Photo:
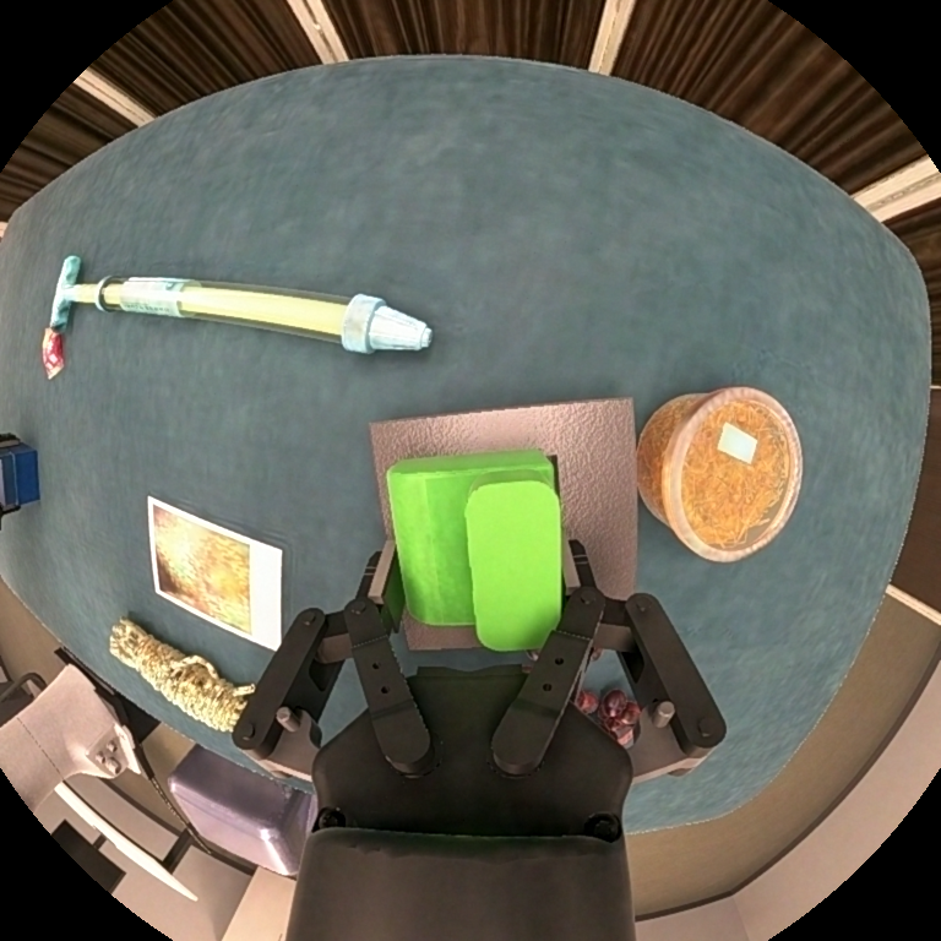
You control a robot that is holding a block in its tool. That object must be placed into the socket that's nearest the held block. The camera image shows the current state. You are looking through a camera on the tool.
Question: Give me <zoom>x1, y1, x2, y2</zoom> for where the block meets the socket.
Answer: <zoom>340, 340, 620, 620</zoom>
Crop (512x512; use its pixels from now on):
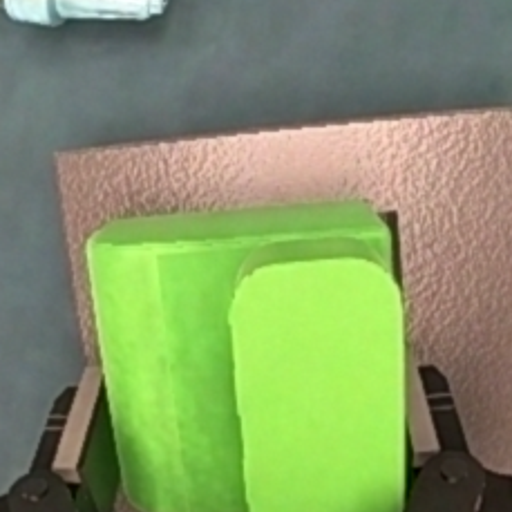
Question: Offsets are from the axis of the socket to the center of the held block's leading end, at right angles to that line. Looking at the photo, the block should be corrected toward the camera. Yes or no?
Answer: No
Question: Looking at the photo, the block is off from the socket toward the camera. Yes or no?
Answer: Yes
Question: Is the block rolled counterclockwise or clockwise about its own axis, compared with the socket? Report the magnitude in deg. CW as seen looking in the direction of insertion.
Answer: clockwise, 1°
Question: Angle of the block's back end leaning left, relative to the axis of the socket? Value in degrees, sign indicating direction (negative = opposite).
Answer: 0
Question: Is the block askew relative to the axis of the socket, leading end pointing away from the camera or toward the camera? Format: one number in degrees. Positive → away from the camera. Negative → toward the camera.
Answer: -2
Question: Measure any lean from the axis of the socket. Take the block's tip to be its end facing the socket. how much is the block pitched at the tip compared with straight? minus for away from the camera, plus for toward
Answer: +2°
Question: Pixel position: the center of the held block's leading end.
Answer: (248, 332)
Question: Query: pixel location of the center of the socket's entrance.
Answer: (281, 346)
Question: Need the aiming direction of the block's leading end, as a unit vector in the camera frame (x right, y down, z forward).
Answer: [0.06, -0.19, 0.98]
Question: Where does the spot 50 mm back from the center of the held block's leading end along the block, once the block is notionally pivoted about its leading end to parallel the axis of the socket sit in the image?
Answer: (235, 412)
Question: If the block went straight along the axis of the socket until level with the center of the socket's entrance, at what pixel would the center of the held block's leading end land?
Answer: (249, 326)
